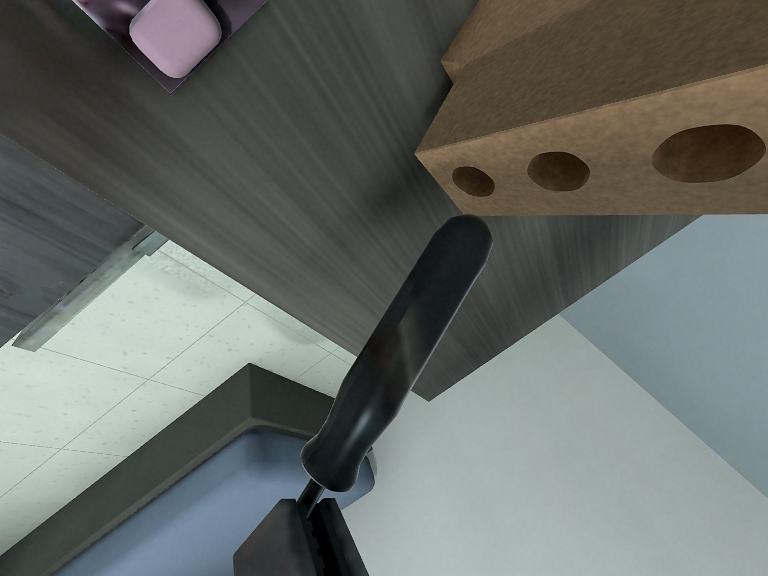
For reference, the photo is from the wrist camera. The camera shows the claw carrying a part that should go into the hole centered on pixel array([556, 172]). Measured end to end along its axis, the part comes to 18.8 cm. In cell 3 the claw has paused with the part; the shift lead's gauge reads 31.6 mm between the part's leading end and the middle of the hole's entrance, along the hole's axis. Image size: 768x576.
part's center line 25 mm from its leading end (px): (437, 285)
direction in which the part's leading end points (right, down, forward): [0.53, -0.84, 0.11]
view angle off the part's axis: 64.1°
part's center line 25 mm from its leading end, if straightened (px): (442, 288)
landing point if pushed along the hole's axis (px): (517, 141)
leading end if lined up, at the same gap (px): (520, 250)

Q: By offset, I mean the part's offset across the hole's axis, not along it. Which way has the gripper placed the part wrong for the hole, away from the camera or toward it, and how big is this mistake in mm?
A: Toward the camera, 8.2 mm.

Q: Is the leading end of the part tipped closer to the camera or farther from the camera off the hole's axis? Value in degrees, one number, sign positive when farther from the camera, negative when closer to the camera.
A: -1.0

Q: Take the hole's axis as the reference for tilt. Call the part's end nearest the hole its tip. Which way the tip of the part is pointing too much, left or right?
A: It points too much to the right.
